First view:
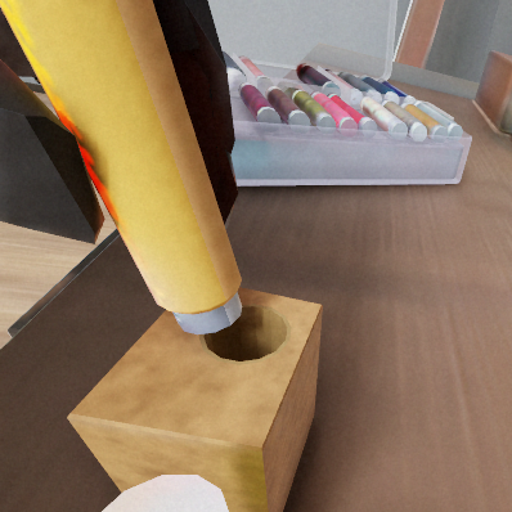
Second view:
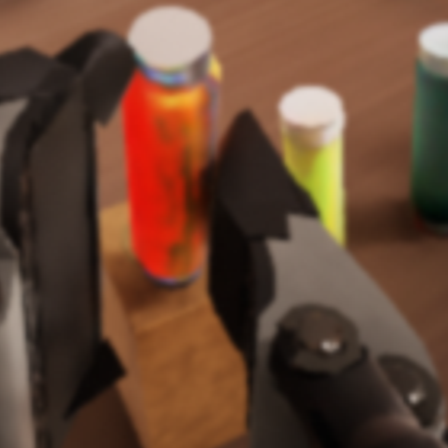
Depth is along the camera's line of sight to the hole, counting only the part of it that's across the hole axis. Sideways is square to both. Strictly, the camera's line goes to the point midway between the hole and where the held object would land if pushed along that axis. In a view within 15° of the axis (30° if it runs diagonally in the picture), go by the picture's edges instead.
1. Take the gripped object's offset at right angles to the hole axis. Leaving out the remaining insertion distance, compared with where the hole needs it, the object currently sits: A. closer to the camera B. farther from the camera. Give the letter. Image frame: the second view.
A
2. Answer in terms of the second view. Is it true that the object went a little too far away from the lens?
No
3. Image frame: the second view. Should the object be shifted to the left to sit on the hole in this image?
Yes
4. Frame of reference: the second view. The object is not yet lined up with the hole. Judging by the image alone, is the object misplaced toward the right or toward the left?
Toward the right
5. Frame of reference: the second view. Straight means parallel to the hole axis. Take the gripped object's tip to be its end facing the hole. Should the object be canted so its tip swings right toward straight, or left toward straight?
Right
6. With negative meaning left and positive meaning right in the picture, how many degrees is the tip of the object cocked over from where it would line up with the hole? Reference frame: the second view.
-3°
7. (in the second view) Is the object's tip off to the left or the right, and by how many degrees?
The left, 3°
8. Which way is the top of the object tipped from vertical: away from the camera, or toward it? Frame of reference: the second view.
toward
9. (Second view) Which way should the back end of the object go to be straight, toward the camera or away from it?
Away from the camera, by 10°.
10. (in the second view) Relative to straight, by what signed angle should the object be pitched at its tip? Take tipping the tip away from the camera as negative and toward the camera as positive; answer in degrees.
+10°
